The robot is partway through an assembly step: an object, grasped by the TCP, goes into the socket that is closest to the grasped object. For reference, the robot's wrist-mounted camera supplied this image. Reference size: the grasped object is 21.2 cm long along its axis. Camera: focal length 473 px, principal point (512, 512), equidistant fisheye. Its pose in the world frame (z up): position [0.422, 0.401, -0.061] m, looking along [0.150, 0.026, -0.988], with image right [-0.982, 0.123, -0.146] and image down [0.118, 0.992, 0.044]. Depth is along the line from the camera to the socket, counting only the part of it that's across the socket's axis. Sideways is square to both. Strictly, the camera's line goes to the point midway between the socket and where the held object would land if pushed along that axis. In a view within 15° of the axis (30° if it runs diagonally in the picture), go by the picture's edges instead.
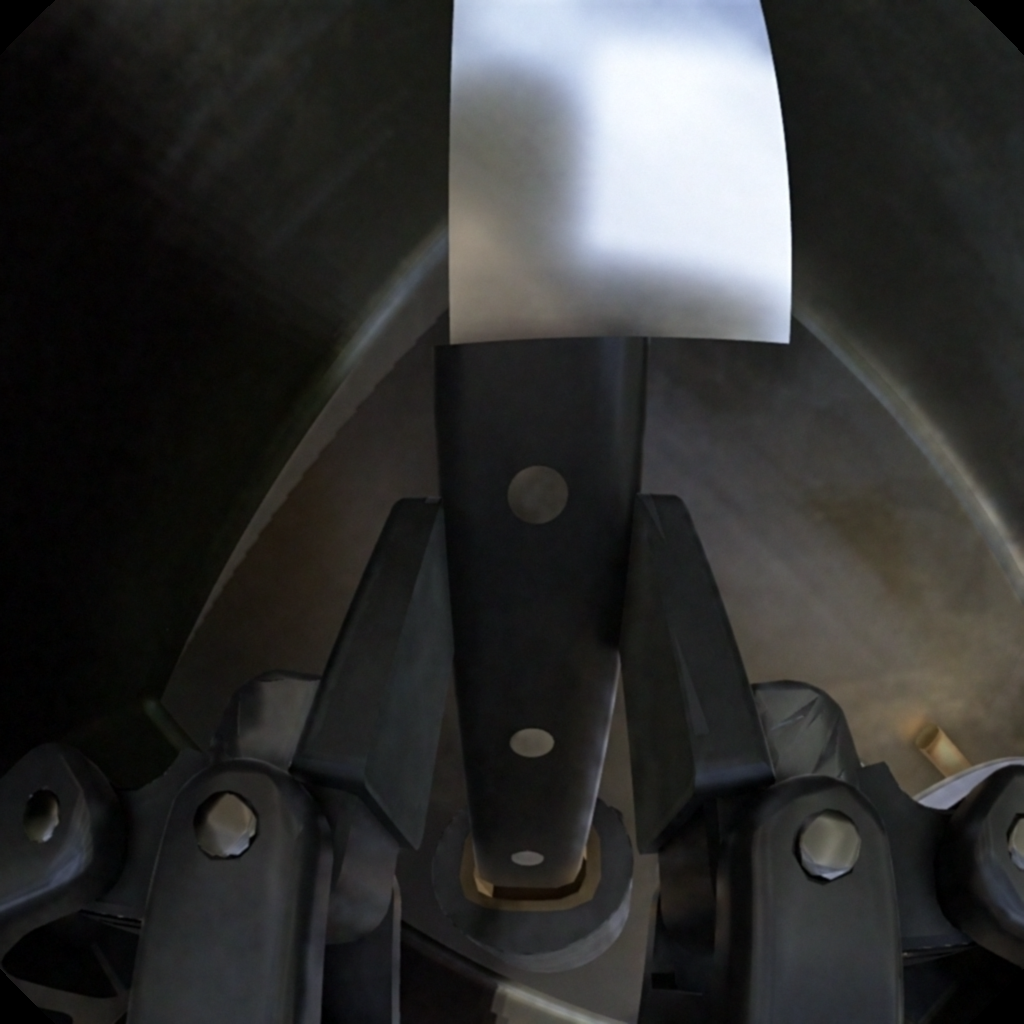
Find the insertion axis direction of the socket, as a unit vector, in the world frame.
[0.00, 0.90, -0.43]

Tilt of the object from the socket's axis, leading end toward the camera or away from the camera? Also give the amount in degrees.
Toward, 3 degrees

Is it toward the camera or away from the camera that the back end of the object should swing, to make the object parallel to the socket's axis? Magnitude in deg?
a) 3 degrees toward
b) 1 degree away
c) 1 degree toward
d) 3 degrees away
a

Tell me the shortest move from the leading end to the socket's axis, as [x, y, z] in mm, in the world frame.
[0.3, 0.1, 0.3]

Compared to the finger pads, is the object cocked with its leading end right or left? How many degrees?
0 degrees

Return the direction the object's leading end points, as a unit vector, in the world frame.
[0.15, 0.94, -0.31]

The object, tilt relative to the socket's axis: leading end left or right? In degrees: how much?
Left, 11 degrees

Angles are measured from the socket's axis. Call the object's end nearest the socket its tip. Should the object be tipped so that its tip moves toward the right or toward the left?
Its tip should move toward the right.

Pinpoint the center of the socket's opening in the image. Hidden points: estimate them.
(529, 861)

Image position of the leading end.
(528, 854)

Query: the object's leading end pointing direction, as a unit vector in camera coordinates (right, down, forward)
[0.02, 0.93, 0.35]

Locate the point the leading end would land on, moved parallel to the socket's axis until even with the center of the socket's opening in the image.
(531, 859)

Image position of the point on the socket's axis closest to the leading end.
(527, 855)
